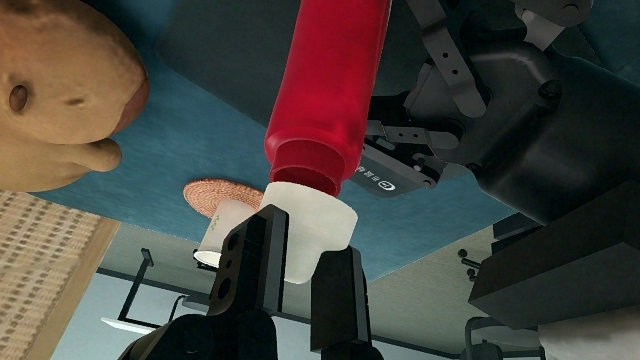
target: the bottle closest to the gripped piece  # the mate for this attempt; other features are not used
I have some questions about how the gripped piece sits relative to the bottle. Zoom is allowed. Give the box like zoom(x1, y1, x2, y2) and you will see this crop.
zoom(220, 110, 420, 310)
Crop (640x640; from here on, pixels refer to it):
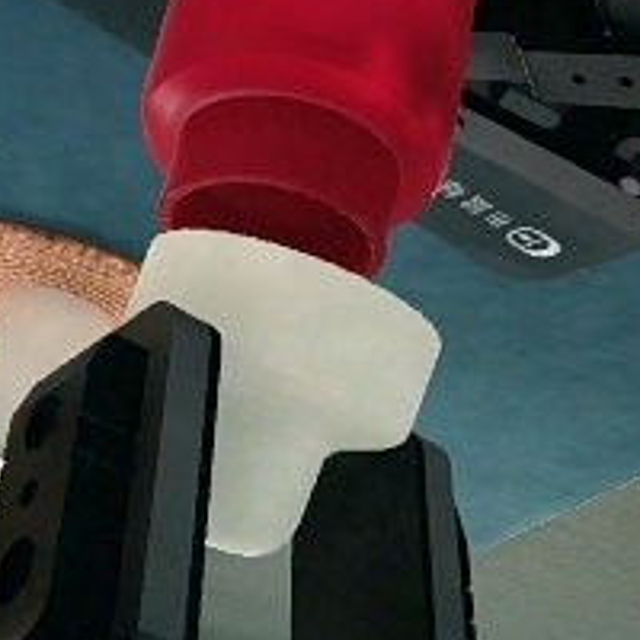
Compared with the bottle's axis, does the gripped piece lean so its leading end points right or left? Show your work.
Leading end at (295, 297)
30 mm back along its center line: (211, 526)
If it were straight, that would be at (246, 528)
The difference has a component of 34.8 px left
At about 8.59 px/mm, that's 34.8 / 8.59 = 4.1 mm
Its back end leans asin(4.1 / 30) = 8° that way, so its leading end points right
Answer: right
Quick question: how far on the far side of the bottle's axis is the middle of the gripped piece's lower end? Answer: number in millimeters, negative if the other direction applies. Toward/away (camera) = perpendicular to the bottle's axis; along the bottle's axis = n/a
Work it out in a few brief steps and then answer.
Leading end at (295, 297), bottle at (270, 240)
Gap along the axis ≈ 6.2 mm
Pushed straight on, it lands at (304, 255)
Its miss has a component of 6.5 px to the far side
Scale that way ≈ 3.71 px/mm
Offset = 6.5 / 3.71 = 1.8 mm
Answer: 1.8
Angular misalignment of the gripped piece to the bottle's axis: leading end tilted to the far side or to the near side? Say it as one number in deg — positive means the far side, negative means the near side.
-11
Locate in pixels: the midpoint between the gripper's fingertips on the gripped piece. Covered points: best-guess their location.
(260, 450)
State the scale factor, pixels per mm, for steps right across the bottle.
7.8
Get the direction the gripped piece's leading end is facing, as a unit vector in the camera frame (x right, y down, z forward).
[0.33, -0.89, 0.32]
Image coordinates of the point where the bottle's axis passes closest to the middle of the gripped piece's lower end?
(261, 283)
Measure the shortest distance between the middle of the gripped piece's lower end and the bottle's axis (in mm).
5.0 mm
